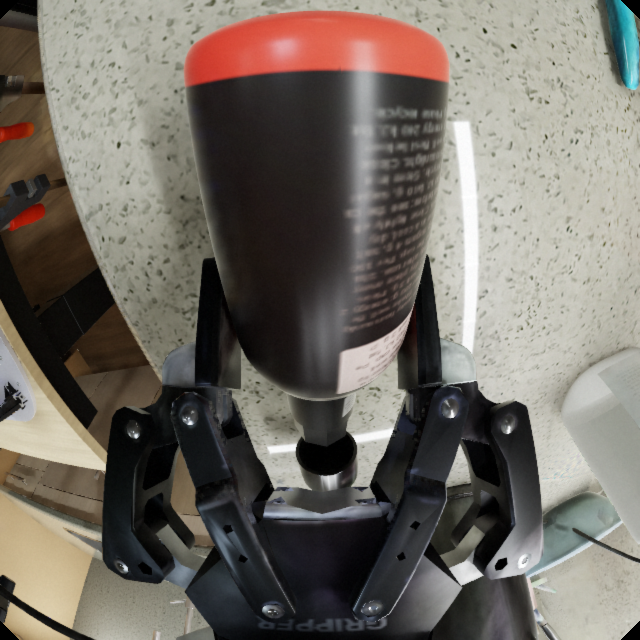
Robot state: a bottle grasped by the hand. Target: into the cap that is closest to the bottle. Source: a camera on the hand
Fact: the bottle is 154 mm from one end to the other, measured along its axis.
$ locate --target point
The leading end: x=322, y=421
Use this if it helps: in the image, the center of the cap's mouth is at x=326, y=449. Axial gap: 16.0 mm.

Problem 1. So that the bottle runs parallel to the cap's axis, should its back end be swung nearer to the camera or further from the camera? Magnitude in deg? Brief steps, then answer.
Leading end at x=322, y=421
50 mm back along its center line: x=320, y=366
If it were straight, that would be at x=311, y=341
The difference has a component of 21.5 px nearer to the camera
At about 1.51 px/mm, that's 21.5 / 1.51 = 14.2 mm
Its back end leans asin(14.2 / 50) = 16° that way, so its leading end points further from the camera
Answer: Further, 16°
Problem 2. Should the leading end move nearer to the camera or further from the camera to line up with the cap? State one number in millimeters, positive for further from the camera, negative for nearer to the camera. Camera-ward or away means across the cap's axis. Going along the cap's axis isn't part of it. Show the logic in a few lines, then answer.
Leading end at x=322, y=421, cap at x=326, y=449
Gap along the axis ≈ 16.0 mm
Pushed straight in, it lands at x=324, y=439
Its miss has a component of 9.6 px further from the camera
Scale that way ≈ 1.45 px/mm
Offset = 9.6 / 1.45 = 6.6 mm
Answer: -6.6
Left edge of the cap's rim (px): x=298, y=452
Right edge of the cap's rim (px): x=353, y=444
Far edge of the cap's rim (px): x=323, y=428
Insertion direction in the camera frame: [0.10, 0.86, 0.50]
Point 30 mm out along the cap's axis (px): x=320, y=412
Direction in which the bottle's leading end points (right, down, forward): [0.02, 0.69, 0.73]
